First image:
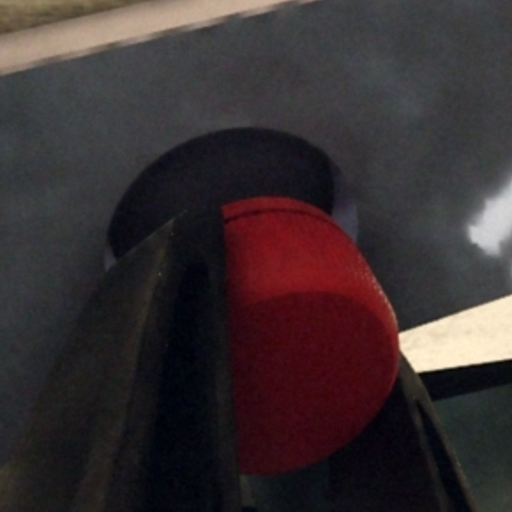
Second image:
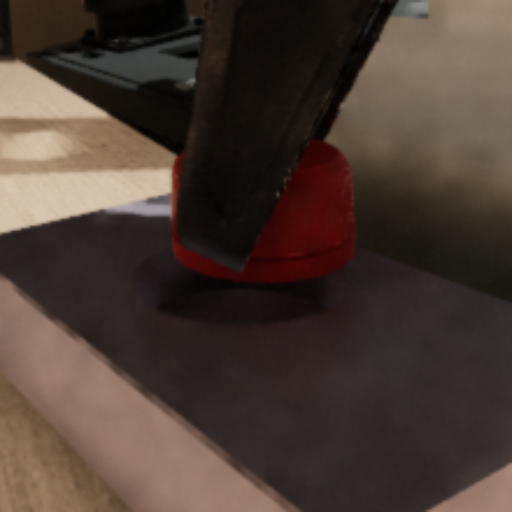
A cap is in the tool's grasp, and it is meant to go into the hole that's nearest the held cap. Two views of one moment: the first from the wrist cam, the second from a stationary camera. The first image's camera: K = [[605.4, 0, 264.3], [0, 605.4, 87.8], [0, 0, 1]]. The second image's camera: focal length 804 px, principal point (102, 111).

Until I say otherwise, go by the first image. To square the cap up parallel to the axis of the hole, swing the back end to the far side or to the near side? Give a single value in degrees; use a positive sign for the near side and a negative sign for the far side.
0
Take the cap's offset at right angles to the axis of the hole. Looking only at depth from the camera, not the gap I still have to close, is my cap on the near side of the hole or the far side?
It's on the far side.
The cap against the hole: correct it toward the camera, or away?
toward the camera
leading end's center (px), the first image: (255, 294)
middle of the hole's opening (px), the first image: (237, 246)
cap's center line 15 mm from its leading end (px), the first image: (284, 374)
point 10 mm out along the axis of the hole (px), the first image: (252, 290)
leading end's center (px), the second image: (262, 247)
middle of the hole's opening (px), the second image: (237, 276)
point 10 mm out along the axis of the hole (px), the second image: (236, 220)
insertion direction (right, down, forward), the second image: [0.06, 0.98, 0.19]
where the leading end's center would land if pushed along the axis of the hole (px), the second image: (262, 266)
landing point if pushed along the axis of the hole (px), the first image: (250, 279)
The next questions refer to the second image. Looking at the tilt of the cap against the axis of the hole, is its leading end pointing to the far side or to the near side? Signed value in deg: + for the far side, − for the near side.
0
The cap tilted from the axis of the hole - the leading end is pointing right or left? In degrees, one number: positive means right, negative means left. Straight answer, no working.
0
